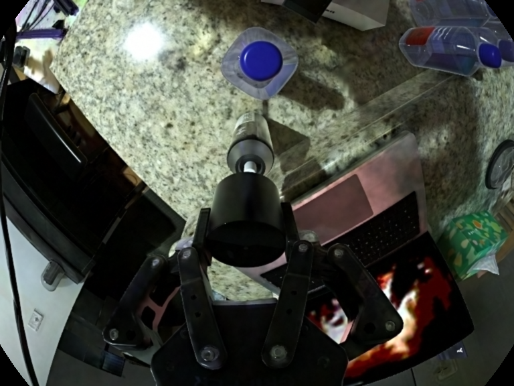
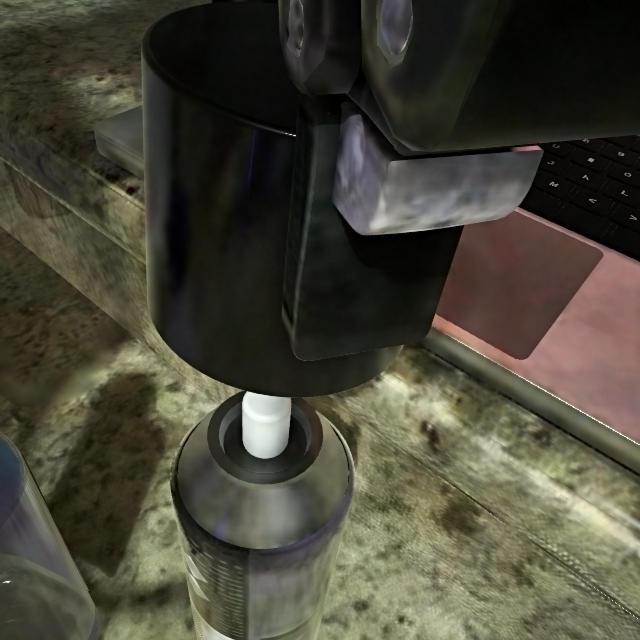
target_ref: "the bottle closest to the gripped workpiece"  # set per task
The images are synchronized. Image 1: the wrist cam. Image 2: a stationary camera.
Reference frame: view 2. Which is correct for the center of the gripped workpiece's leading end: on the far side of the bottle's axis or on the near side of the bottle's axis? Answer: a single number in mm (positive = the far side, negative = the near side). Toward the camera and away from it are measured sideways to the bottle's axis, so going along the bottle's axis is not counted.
-2
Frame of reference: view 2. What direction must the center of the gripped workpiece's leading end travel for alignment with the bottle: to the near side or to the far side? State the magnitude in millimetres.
far side, 2 mm
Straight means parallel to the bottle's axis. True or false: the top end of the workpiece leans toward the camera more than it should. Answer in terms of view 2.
False
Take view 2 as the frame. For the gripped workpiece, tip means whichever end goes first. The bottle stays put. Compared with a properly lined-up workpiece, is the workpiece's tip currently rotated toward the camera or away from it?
The tip is rotated 2° toward the camera.
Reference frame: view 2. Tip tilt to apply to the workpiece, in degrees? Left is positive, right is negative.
-5°
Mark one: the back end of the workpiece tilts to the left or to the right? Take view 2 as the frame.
right
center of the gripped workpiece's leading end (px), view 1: [246, 199]
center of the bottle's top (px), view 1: [250, 174]
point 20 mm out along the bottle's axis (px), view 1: [249, 186]
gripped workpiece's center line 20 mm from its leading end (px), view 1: [246, 217]
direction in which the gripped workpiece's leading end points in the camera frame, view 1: [-0.03, -0.64, 0.77]
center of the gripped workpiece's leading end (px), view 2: [282, 297]
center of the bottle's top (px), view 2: [267, 399]
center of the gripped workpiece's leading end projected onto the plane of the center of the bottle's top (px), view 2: [275, 405]
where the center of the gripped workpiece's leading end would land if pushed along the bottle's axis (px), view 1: [247, 176]
